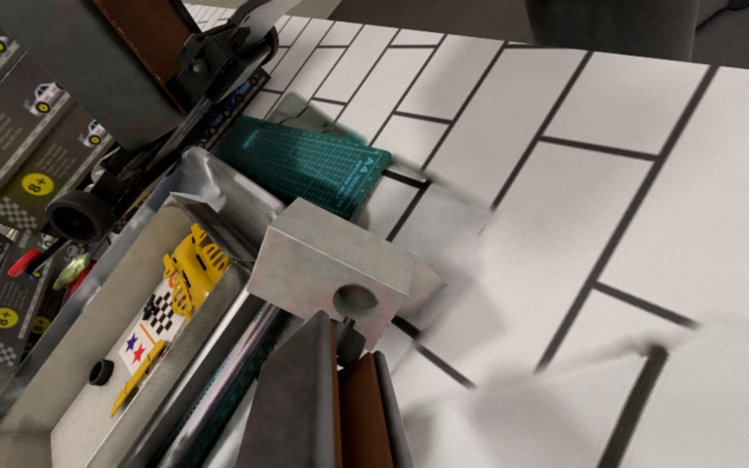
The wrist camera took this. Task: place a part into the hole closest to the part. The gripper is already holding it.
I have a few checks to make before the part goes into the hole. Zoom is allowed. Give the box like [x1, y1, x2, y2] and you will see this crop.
[290, 240, 440, 390]
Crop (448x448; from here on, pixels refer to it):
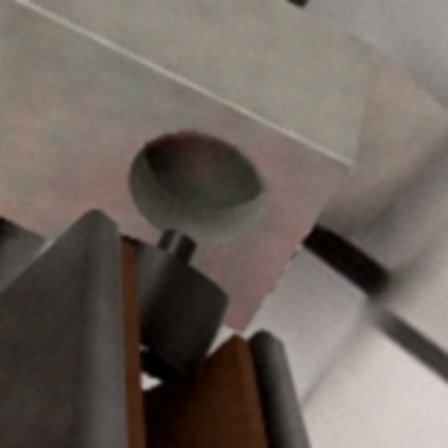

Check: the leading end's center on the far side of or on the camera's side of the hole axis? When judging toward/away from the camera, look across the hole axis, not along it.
Camera's side

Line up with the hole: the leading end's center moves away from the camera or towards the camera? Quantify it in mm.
8.0 mm away

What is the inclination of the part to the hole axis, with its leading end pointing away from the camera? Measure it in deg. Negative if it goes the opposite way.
-33.7

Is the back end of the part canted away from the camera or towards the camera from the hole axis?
Away

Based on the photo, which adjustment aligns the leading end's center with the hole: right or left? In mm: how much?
0.3 mm left

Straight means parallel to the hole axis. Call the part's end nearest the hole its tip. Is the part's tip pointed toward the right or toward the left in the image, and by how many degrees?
Toward the right, 7.1°

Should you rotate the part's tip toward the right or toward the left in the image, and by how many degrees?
Toward the left, 7.1°

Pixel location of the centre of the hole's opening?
(196, 190)

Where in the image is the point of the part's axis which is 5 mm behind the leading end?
(159, 280)

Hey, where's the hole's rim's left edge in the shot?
(130, 165)

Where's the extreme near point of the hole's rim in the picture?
(215, 136)

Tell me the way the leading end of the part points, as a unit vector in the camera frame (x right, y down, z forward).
[0.43, -0.77, 0.47]

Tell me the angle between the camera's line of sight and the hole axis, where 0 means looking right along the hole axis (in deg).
38.9

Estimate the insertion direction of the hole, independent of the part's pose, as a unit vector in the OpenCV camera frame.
[0.18, -0.43, 0.88]

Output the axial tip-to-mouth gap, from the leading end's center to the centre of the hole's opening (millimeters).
18.5

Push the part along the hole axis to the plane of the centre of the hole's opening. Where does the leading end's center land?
(216, 142)
